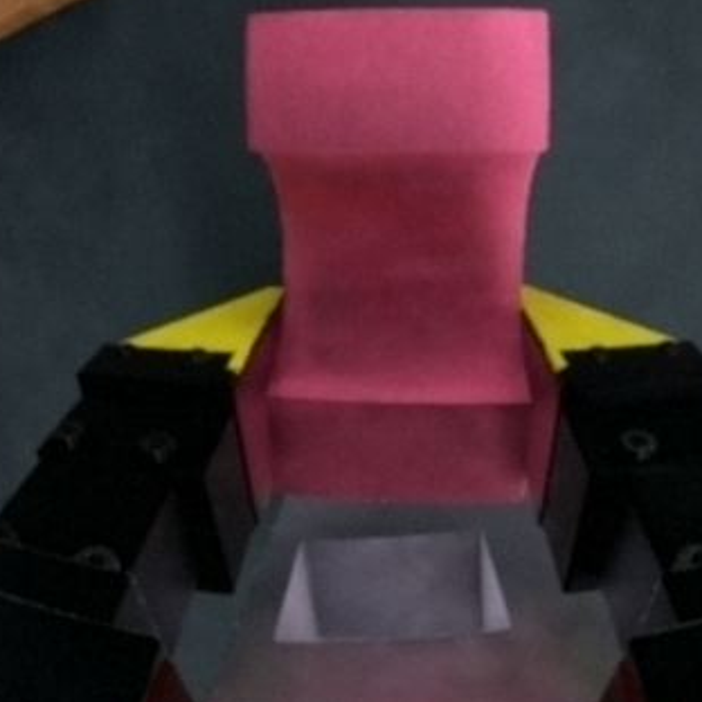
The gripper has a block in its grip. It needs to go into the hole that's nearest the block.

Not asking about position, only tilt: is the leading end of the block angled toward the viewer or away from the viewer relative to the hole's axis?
Away
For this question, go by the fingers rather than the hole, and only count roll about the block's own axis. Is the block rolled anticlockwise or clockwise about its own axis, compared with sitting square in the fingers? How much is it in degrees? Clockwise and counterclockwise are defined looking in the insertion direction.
3 degrees clockwise
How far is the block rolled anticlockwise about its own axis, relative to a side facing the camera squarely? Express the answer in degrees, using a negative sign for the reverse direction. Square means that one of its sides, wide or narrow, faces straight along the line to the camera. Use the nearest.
-3
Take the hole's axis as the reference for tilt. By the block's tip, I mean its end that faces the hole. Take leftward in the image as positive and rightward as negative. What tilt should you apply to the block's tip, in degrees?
-4°
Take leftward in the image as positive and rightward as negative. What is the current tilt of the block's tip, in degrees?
4°
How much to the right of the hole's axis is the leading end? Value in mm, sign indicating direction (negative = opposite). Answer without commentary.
4.7
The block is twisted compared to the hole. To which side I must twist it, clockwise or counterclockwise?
Counterclockwise
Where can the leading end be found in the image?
(401, 442)
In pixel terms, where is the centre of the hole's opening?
(391, 582)
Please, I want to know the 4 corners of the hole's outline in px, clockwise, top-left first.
(301, 540), (481, 529), (511, 628), (273, 641)
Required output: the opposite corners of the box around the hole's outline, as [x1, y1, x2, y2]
[273, 529, 511, 641]
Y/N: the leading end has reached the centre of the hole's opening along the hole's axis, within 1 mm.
No
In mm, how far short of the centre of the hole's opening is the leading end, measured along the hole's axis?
35.8 mm
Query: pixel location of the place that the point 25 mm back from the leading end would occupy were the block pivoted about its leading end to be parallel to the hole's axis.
(392, 319)
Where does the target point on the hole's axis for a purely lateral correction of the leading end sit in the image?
(377, 439)
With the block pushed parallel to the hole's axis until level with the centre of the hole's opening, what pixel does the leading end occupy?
(413, 588)
